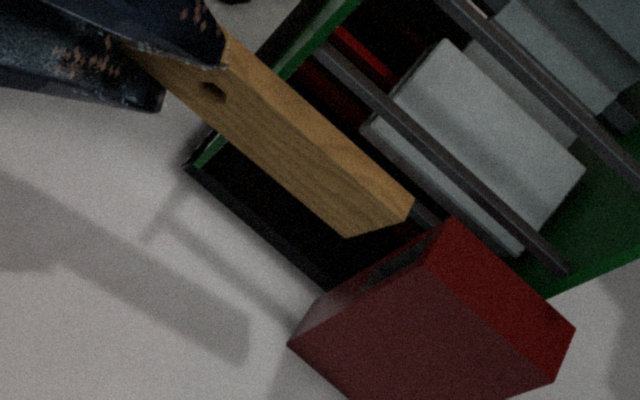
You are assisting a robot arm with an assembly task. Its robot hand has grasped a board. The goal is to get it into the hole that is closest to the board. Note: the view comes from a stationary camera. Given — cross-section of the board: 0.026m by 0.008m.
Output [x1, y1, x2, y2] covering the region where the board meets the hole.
[190, 0, 570, 380]
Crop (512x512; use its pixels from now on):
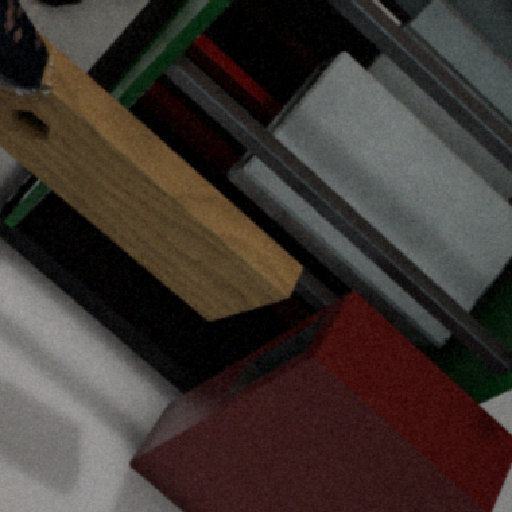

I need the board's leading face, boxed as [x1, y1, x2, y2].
[209, 266, 306, 323]

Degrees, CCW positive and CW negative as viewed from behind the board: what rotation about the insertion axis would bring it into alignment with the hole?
6°

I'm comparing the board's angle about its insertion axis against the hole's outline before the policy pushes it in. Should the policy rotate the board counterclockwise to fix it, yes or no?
Yes.

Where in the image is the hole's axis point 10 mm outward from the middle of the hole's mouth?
(239, 325)

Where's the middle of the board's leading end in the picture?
(256, 296)

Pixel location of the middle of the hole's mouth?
(275, 357)

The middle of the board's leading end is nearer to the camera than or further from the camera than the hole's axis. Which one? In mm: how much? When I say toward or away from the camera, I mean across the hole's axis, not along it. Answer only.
11 mm nearer

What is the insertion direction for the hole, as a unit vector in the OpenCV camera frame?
[0.74, 0.66, 0.14]

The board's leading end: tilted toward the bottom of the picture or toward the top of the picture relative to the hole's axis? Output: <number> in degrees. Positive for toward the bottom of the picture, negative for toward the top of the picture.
-1

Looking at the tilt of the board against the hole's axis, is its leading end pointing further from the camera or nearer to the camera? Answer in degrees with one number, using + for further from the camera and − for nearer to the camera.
+12

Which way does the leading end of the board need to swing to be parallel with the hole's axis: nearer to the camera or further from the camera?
nearer

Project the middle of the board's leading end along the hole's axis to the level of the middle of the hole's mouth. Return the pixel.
(306, 342)

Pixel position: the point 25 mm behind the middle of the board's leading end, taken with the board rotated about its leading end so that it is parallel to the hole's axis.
(161, 211)
